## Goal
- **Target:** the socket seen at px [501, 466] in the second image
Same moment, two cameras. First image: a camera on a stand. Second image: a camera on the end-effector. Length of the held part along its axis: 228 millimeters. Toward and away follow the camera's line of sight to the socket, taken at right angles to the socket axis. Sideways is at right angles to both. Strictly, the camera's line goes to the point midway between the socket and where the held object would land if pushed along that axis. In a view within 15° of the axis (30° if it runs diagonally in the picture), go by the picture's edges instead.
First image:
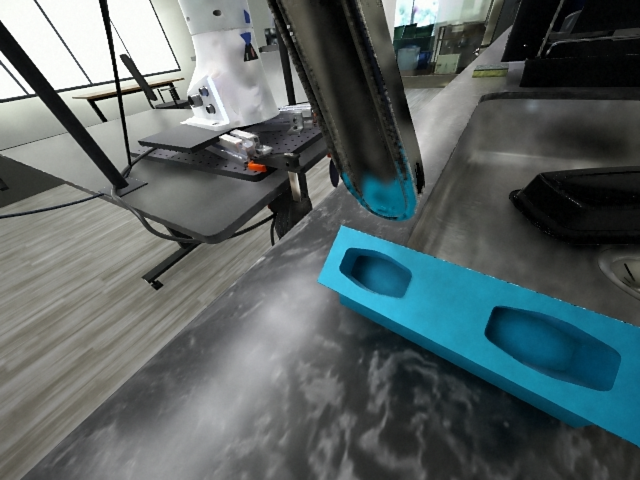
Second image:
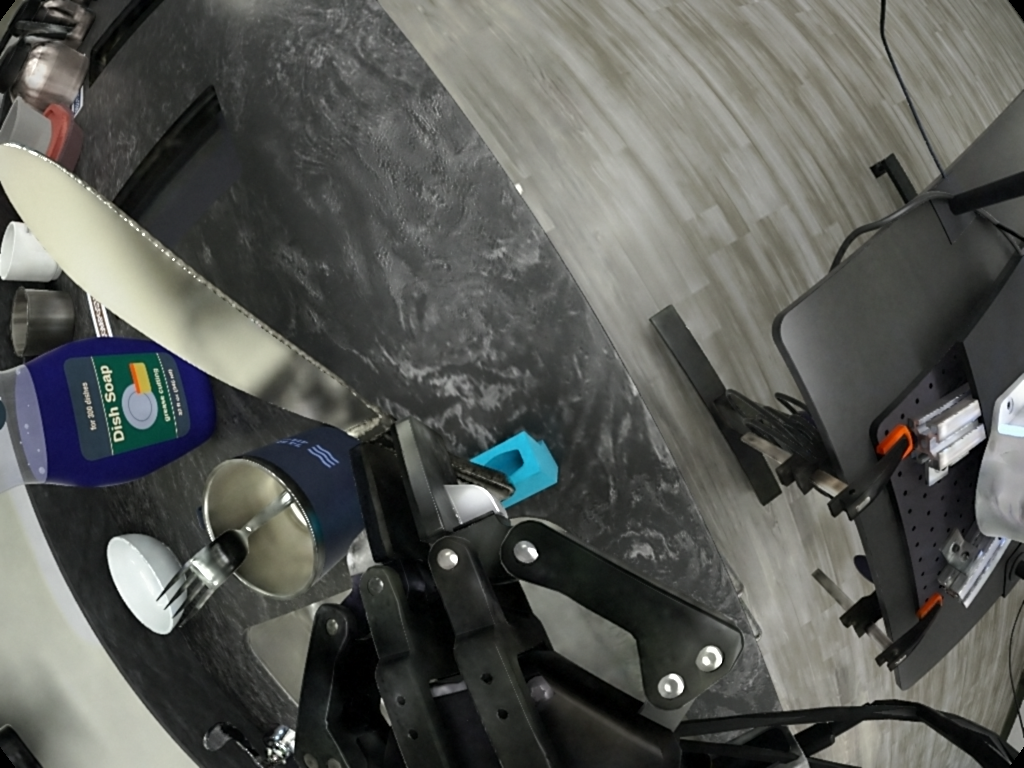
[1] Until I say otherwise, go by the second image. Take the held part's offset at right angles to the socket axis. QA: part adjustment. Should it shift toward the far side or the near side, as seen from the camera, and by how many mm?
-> Far side, 16 mm

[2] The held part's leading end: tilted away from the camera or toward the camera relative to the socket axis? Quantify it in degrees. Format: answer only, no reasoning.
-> Away, 4°

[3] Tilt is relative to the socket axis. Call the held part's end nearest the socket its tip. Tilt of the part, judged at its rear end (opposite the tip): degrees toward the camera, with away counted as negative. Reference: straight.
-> 4°

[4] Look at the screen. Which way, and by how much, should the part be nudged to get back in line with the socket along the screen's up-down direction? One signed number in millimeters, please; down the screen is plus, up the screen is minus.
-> -13 mm
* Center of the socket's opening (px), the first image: (373, 271)
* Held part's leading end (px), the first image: (390, 211)
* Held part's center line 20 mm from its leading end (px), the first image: (379, 178)
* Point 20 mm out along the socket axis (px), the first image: (361, 263)
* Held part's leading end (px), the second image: (503, 494)
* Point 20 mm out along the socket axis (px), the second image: (485, 457)
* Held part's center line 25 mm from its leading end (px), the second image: (485, 485)
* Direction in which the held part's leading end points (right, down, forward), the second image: [0.33, 0.40, 0.86]
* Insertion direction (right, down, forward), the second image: [0.39, 0.42, 0.82]
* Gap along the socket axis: 12 mm
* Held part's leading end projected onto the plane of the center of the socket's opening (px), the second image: (512, 499)
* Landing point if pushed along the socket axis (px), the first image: (394, 222)

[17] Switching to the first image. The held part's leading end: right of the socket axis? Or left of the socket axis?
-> Right

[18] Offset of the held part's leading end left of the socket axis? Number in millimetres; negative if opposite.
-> -9

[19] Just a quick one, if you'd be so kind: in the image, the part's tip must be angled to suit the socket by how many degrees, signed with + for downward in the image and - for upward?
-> -4°

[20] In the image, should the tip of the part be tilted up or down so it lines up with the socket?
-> up
